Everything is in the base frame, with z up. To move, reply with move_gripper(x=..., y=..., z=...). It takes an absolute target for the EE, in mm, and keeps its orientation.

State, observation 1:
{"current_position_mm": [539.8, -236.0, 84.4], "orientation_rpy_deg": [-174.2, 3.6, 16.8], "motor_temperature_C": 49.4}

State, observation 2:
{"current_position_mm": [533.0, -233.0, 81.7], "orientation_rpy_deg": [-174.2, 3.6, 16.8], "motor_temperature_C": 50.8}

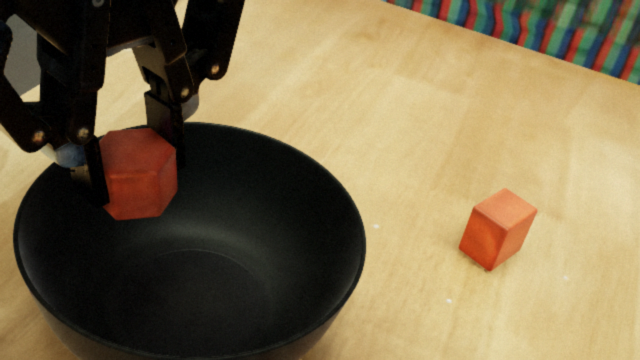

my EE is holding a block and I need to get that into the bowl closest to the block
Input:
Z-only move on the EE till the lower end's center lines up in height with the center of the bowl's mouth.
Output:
move_gripper(x=533.0, y=-233.0, z=74.6)
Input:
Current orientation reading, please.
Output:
[-174.2, 3.6, 16.8]
